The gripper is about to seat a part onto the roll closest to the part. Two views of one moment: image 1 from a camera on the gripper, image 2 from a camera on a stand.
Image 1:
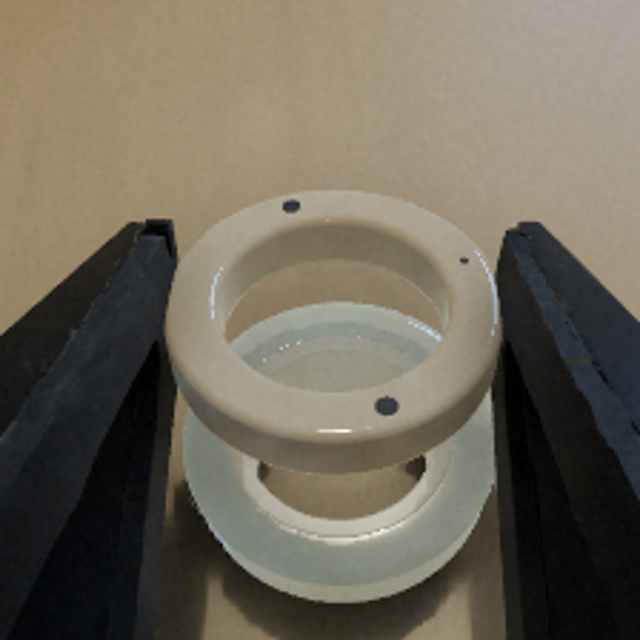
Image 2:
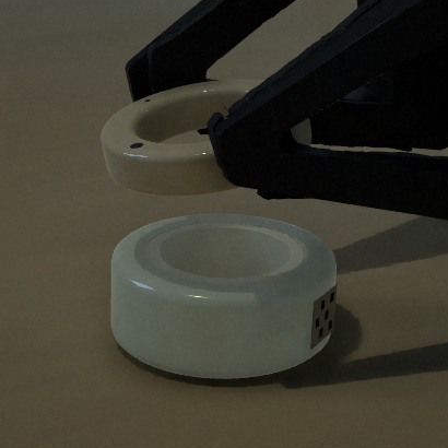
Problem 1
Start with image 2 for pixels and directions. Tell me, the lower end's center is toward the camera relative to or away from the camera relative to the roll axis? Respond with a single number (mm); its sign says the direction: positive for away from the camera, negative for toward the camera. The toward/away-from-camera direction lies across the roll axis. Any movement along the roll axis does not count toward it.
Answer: -1.8

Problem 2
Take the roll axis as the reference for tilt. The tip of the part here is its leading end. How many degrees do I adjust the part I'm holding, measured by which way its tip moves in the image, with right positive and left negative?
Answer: -11.1°

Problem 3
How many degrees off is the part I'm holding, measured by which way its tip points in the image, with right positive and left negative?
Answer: 11.1°

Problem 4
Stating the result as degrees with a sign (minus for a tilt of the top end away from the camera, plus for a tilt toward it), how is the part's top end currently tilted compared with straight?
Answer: +4.2°

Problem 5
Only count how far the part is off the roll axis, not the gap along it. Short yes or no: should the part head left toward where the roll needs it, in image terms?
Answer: No
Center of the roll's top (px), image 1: (339, 431)
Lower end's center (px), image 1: (334, 341)
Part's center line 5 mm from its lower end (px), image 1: (333, 314)
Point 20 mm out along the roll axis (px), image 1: (336, 372)
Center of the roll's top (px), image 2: (225, 250)
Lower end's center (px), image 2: (211, 154)
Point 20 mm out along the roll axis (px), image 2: (229, 155)
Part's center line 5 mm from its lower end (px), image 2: (207, 129)
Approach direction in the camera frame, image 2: [-0.09, 0.94, 0.32]
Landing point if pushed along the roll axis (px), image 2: (208, 254)
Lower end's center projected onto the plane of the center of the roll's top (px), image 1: (337, 406)
